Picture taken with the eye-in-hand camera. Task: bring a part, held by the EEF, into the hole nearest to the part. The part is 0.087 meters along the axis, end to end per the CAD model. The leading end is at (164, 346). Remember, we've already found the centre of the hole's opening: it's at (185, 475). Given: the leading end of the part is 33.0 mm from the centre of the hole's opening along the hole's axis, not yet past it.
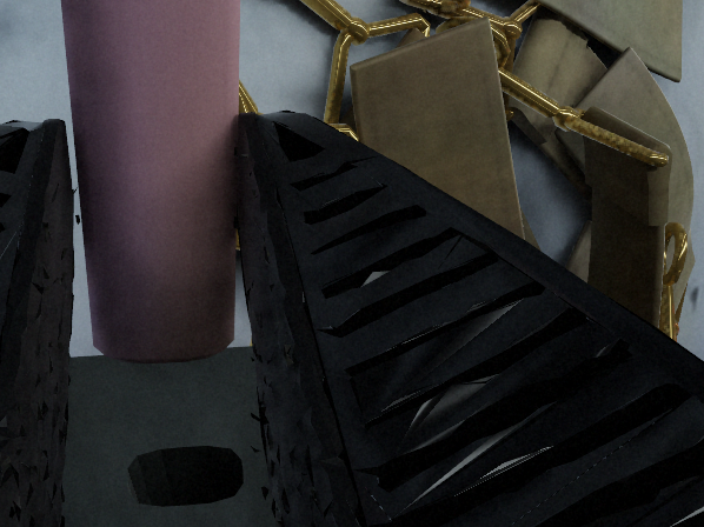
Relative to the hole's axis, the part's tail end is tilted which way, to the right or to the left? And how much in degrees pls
Right, 6 degrees
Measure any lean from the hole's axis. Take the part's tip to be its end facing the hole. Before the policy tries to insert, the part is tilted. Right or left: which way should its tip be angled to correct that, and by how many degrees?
Right, 6 degrees
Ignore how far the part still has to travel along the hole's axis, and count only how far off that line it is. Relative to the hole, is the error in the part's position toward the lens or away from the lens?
Away from the lens
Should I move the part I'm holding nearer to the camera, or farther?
I should move it nearer.
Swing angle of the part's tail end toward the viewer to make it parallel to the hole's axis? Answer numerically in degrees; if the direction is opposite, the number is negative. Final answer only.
19
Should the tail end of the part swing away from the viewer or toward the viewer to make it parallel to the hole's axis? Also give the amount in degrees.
Toward, 19 degrees
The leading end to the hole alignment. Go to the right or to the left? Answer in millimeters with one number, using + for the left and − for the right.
0.4
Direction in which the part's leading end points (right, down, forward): [0.00, 0.77, 0.64]
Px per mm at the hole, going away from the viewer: 8.9
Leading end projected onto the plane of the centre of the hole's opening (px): (187, 468)
